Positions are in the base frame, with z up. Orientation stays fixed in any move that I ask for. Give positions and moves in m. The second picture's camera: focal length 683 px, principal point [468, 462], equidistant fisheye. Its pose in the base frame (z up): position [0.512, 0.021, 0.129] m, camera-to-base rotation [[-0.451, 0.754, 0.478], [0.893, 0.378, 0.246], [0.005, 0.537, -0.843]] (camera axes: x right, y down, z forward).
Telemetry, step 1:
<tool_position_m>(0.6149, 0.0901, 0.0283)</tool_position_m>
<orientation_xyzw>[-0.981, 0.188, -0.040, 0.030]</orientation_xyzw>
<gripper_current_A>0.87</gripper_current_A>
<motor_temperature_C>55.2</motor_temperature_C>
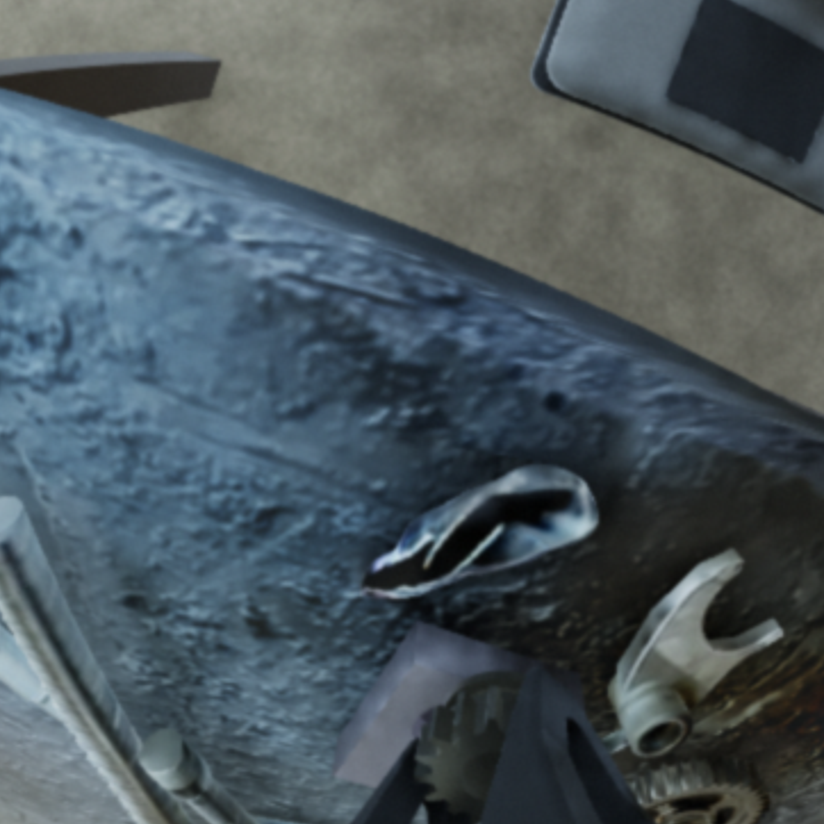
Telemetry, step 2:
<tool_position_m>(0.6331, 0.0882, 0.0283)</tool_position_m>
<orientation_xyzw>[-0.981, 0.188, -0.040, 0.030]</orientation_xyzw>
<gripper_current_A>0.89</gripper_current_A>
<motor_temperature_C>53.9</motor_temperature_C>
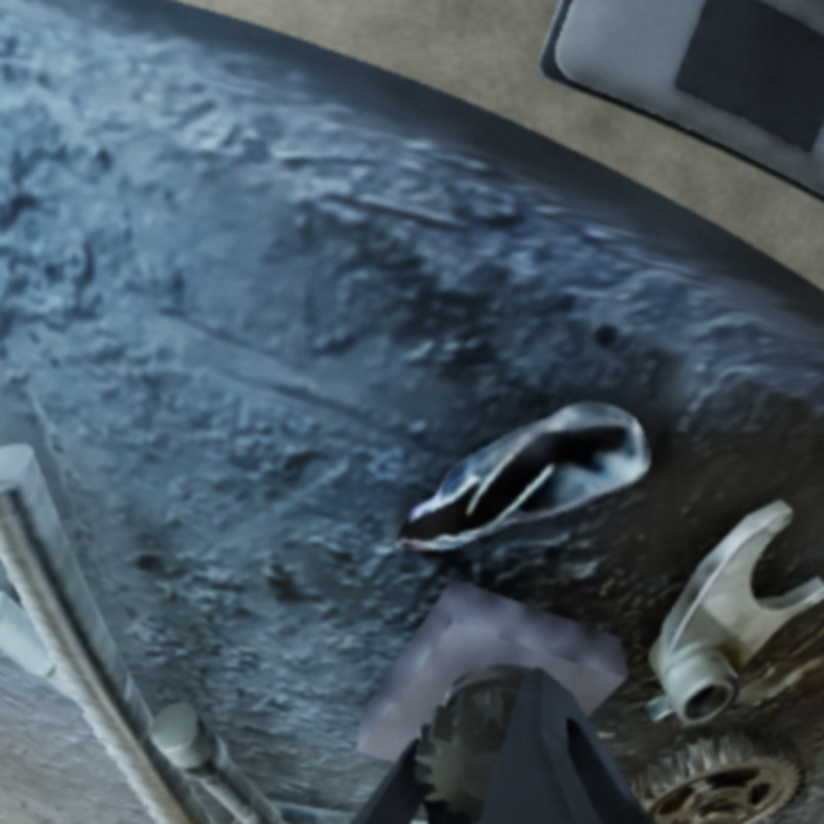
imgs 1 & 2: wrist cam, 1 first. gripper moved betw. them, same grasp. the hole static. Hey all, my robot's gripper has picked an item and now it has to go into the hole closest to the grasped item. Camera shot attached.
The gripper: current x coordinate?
0.6331 m
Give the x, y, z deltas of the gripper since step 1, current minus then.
(0.0182, -0.0019, 0.0000)
